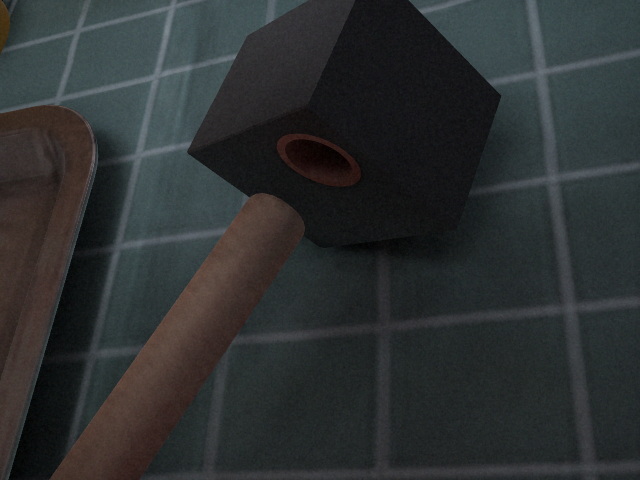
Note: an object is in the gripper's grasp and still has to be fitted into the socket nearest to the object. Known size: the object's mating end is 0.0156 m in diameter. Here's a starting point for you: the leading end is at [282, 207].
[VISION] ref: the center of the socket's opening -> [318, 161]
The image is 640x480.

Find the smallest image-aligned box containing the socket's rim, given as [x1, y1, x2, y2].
[285, 139, 352, 181]
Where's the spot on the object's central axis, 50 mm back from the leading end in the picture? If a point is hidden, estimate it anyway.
[158, 388]
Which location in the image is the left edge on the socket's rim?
[285, 146]
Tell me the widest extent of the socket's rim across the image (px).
72 px
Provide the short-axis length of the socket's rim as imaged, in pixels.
34 px
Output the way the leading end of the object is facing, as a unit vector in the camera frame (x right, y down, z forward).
[0.53, -0.80, 0.27]
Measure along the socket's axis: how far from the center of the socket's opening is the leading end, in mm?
11 mm
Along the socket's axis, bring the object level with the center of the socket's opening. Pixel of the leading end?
[299, 170]
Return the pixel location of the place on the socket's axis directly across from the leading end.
[301, 199]
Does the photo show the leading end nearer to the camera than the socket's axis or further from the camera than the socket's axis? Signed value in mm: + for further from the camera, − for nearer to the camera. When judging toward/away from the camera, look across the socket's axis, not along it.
+9
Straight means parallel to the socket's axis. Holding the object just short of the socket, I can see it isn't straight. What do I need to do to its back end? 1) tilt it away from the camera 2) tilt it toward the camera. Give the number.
2
